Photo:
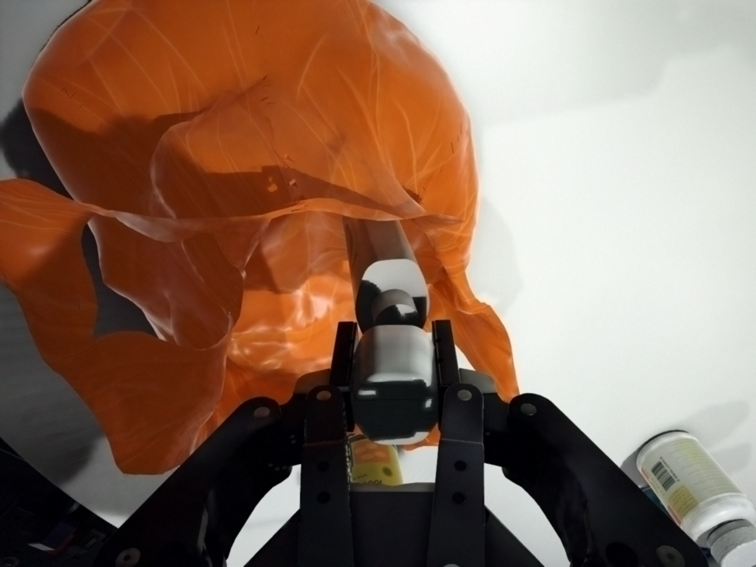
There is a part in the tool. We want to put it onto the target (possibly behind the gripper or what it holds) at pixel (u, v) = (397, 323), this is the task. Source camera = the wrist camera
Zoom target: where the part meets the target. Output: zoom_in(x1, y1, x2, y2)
zoom_in(330, 290, 500, 460)
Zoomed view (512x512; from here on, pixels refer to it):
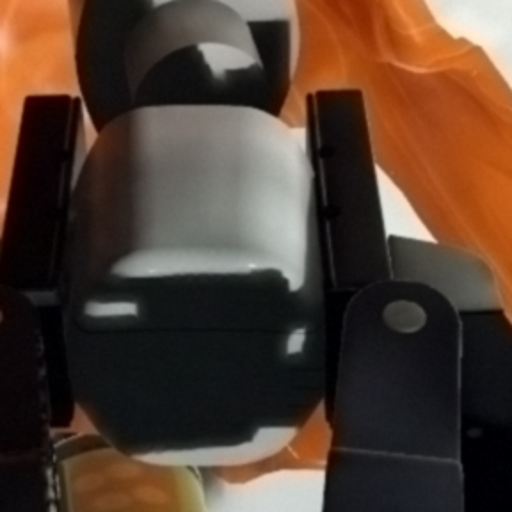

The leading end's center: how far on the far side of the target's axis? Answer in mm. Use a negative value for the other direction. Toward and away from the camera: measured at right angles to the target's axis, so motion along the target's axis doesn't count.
4.3

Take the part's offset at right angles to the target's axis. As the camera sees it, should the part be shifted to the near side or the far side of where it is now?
the near side

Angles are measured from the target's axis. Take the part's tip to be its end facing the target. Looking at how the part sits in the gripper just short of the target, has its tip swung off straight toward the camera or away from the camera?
Its tip has swung 12° toward the camera.

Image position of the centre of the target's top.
[202, 100]

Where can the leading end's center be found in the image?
[197, 222]

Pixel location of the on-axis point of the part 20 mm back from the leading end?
[198, 368]

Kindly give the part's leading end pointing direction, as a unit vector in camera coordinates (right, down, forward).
[0.02, -0.71, 0.70]

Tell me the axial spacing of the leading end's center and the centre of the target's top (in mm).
18.0 mm

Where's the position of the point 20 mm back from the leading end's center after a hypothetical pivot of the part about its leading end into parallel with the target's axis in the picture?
[226, 339]

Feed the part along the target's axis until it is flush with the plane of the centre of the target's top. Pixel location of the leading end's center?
[175, 134]
